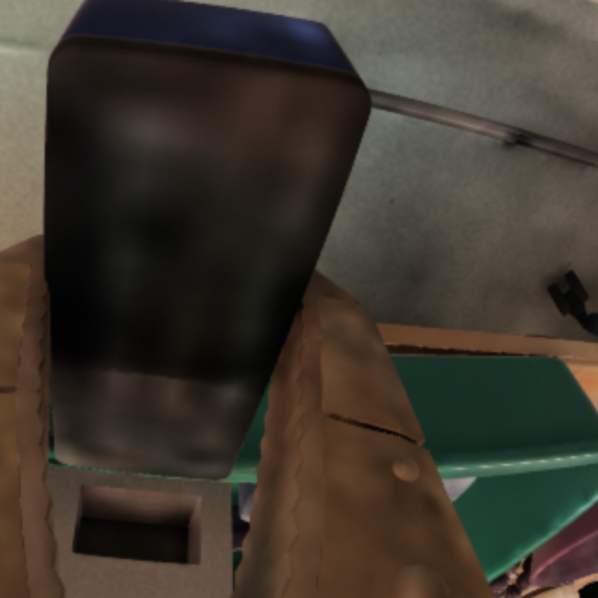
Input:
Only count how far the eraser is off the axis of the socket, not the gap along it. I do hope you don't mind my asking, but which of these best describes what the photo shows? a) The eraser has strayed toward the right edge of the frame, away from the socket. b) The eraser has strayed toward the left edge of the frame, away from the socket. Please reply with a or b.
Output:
b
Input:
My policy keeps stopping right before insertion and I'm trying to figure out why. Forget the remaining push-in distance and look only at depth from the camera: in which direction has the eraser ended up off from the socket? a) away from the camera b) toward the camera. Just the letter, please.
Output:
b
